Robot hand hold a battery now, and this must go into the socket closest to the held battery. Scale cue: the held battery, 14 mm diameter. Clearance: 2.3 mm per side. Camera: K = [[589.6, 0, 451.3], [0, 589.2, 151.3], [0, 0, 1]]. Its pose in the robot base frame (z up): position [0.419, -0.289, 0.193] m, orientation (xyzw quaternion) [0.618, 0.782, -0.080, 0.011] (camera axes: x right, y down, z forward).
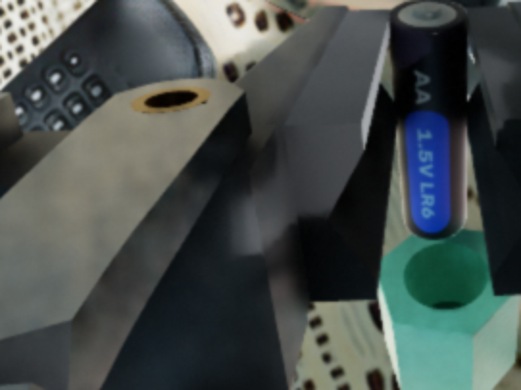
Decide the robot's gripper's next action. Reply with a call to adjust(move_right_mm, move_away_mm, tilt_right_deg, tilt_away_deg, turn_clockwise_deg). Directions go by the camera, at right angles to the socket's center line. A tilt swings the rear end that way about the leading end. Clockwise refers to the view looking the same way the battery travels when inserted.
adjust(1.7, -9.3, -1, -1, 0)
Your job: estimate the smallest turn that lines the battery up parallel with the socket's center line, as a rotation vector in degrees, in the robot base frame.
[0, 1, 0]
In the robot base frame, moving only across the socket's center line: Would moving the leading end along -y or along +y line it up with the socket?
+y
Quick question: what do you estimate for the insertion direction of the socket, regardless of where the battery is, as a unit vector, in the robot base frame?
[0.70, 0.11, -0.71]
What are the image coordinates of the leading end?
(435, 219)
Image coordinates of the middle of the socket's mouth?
(445, 274)
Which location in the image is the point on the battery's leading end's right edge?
(466, 217)
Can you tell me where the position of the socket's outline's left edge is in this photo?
(403, 276)
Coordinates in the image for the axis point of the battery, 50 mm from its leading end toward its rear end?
(427, 7)
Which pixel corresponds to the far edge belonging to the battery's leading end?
(434, 197)
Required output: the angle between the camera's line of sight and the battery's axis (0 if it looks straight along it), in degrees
46 degrees
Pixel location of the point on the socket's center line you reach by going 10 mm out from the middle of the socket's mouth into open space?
(444, 243)
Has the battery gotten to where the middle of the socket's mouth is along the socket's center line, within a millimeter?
no
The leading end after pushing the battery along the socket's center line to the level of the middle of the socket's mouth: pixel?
(436, 243)
